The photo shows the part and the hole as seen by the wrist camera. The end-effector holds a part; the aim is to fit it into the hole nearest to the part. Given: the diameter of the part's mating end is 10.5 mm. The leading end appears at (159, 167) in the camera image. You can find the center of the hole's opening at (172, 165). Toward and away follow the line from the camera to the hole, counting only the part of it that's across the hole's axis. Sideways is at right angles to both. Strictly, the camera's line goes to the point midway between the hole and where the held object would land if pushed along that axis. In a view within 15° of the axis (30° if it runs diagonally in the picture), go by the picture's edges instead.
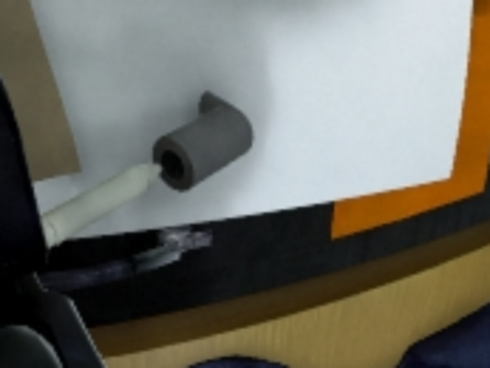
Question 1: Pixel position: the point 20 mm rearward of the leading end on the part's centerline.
(120, 189)

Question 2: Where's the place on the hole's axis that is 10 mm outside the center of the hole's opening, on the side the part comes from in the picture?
(153, 176)

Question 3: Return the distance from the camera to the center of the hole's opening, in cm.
19.0 cm

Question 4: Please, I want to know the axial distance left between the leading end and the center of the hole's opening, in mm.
4.3 mm

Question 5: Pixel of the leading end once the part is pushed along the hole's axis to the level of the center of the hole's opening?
(167, 162)

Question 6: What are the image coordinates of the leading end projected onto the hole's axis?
(164, 169)

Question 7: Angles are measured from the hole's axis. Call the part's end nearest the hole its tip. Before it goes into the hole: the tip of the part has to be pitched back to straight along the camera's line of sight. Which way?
Toward the lens

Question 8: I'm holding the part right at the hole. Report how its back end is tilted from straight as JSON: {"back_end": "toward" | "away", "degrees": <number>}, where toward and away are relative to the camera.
{"back_end": "toward", "degrees": 3.5}
